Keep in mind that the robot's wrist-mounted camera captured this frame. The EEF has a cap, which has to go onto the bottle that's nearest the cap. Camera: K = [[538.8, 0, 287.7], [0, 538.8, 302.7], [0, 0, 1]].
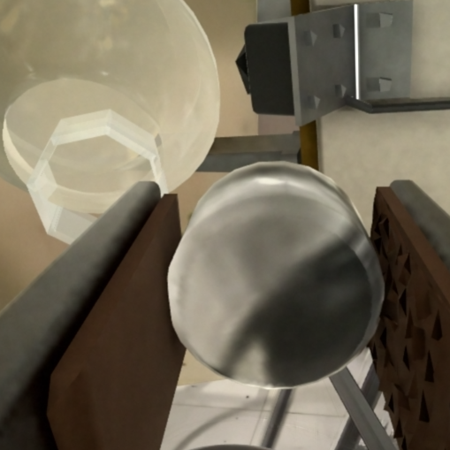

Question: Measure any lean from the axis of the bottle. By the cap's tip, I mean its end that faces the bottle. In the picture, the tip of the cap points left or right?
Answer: right

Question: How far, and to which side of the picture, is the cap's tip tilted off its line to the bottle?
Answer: 13° to the right

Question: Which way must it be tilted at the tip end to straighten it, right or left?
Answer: left

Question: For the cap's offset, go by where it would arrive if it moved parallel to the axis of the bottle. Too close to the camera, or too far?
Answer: Too far.

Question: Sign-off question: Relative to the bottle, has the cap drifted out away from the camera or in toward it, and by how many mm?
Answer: Out away from the camera, 9.7 mm

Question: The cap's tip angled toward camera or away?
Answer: away

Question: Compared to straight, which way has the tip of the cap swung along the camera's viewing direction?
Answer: Away from the camera

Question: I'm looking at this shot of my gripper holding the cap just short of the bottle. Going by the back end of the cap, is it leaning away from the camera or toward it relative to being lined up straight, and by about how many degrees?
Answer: Toward the camera, 4°

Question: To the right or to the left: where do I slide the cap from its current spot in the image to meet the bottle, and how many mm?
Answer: To the left, 26.5 mm

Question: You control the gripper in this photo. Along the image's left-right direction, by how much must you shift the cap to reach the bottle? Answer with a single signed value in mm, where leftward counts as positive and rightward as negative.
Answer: +26.5 mm

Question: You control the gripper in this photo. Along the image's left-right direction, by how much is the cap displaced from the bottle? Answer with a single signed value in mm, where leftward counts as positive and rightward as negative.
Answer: -26.5 mm
